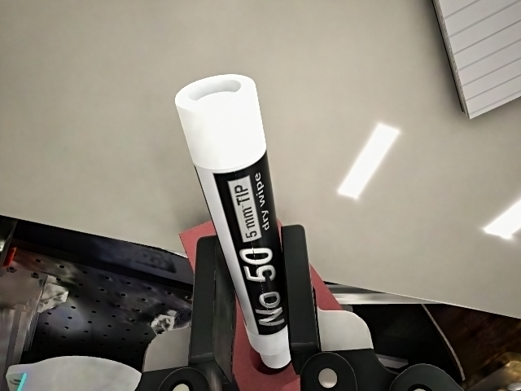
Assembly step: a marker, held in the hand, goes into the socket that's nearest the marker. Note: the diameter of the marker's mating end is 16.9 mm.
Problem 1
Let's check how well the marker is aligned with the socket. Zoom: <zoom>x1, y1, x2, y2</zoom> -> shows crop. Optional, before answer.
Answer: <zoom>150, 181, 360, 391</zoom>
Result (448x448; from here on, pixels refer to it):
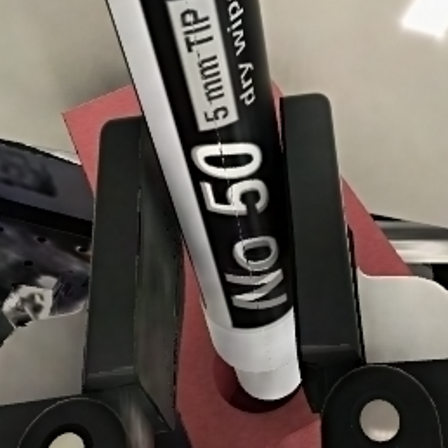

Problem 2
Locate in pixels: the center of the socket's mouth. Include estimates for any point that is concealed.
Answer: (259, 366)

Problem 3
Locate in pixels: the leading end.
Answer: (270, 367)

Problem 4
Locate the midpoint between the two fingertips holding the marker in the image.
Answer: (223, 146)

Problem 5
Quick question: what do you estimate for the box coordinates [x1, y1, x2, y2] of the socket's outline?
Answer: [212, 322, 306, 413]

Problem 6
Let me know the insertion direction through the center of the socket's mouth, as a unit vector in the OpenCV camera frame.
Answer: [0.15, 0.75, 0.64]

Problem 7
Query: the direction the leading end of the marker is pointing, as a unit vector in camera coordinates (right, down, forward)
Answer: [0.15, 0.79, 0.59]

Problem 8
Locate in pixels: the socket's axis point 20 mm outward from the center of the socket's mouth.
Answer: (244, 309)

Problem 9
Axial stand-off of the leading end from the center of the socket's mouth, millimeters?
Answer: 11 mm

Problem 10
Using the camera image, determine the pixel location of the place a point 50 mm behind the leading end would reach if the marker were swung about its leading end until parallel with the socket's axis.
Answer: (225, 189)

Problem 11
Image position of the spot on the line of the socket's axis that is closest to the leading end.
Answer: (251, 337)

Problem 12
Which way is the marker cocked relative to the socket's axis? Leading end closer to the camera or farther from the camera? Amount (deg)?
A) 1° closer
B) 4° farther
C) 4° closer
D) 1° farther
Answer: C

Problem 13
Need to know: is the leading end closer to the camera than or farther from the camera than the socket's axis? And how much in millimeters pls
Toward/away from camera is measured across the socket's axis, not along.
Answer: closer, 7 mm

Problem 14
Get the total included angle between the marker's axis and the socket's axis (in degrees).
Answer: 4°
